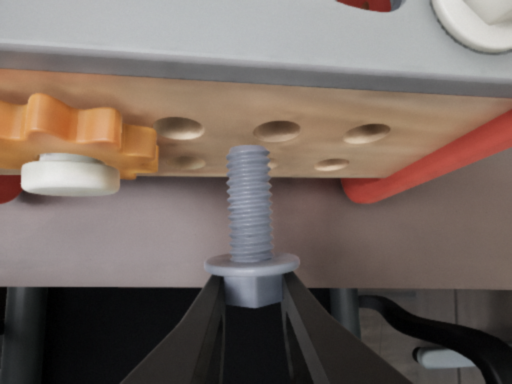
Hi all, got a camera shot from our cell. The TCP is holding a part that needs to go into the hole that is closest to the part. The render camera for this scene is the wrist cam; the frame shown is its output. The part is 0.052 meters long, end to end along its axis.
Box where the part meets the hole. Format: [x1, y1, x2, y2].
[110, 70, 380, 340]
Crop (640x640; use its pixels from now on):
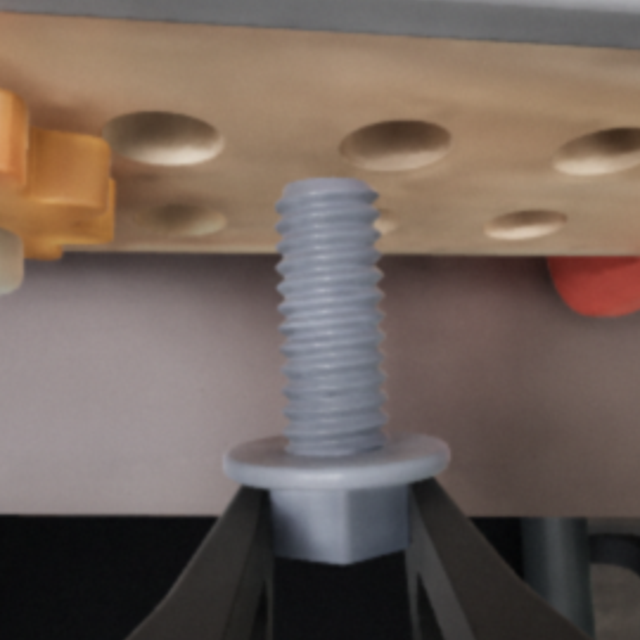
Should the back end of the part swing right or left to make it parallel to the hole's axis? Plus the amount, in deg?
1° right
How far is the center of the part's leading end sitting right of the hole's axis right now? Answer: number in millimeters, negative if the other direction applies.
-10
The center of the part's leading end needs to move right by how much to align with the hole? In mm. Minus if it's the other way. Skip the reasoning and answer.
10
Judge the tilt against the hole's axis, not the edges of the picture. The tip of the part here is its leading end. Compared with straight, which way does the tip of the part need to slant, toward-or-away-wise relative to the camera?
Away from the camera
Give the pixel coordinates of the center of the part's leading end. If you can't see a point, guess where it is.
[329, 186]
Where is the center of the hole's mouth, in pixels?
[395, 146]
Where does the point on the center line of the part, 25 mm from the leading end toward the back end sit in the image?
[335, 353]
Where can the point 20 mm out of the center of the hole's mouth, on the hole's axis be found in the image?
[403, 271]
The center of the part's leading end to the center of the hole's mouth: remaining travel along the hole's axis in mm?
7 mm
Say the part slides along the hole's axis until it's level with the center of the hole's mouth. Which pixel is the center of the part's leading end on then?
[328, 143]
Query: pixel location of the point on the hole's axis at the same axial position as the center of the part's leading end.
[398, 188]
